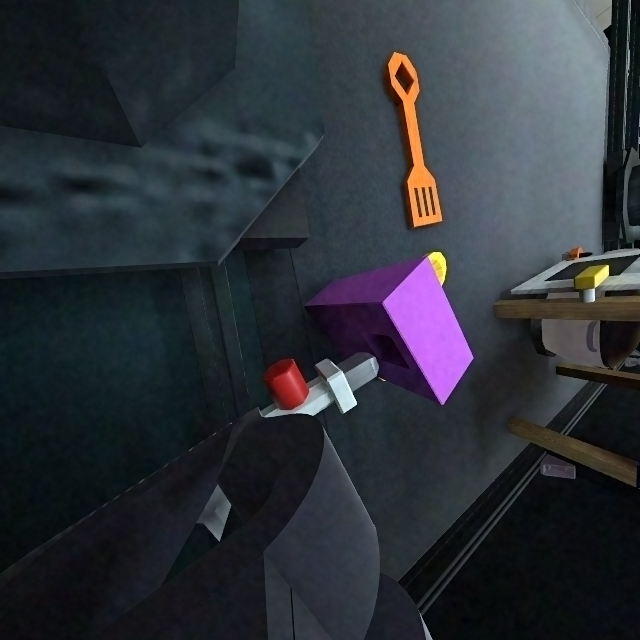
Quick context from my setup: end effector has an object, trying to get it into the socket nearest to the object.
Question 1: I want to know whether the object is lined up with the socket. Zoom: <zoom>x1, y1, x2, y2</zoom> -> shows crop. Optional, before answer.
<zoom>270, 290, 470, 490</zoom>
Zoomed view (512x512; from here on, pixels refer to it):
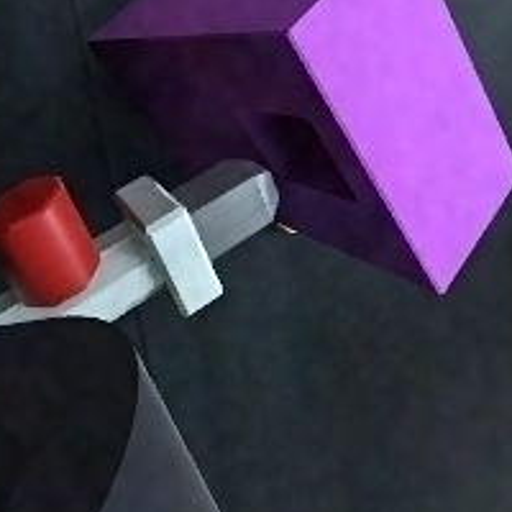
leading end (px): (265, 178)
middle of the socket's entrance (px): (291, 152)
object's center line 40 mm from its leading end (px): (73, 297)
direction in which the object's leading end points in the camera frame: [0.86, -0.45, 0.22]
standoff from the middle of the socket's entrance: 6.2 mm
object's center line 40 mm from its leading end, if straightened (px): (112, 354)
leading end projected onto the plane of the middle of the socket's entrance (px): (285, 155)
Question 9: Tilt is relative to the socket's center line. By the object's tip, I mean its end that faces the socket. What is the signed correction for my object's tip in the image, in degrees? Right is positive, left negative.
-15°
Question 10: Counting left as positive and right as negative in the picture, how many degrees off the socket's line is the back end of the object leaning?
15°
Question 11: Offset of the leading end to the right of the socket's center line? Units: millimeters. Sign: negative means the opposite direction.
-0.4
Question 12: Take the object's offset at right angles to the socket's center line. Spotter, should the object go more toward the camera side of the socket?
Yes
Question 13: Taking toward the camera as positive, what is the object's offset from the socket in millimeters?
-2.7 mm
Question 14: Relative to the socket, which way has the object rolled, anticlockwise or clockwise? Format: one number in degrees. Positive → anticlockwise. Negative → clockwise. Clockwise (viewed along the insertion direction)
0
